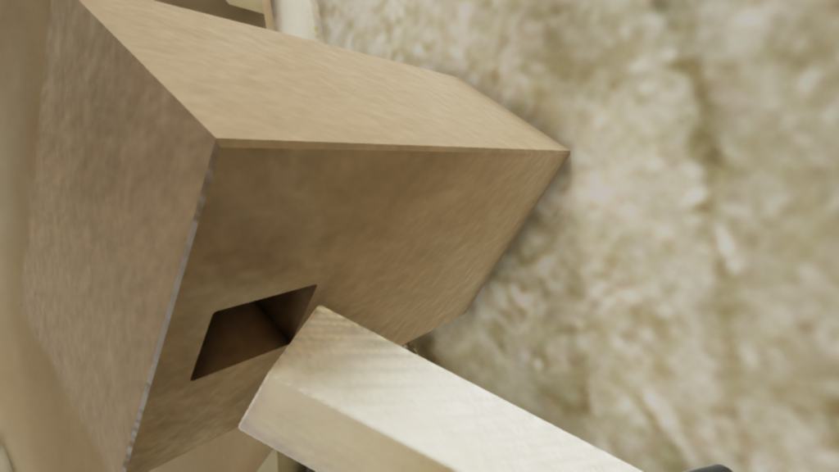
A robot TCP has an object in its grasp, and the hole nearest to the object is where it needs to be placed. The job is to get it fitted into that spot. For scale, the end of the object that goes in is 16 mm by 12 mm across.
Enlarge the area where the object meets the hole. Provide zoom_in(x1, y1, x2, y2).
zoom_in(130, 2, 600, 472)
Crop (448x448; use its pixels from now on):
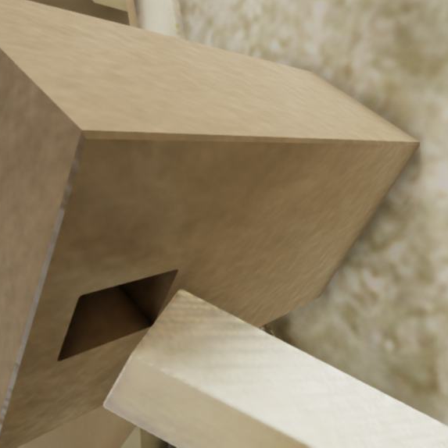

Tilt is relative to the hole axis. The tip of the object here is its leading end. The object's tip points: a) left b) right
a

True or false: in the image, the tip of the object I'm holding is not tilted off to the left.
False

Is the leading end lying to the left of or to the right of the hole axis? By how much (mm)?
0 mm

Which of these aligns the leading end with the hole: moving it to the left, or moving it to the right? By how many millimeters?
0 mm

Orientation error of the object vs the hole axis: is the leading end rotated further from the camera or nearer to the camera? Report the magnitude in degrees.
Nearer, 18 degrees
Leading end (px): [141, 341]
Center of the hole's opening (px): [121, 312]
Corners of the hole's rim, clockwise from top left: [79, 295], [179, 268], [153, 325], [56, 362]
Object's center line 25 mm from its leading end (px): [295, 425]
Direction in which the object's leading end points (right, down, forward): [-0.87, -0.48, -0.01]
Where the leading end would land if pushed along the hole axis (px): [119, 314]
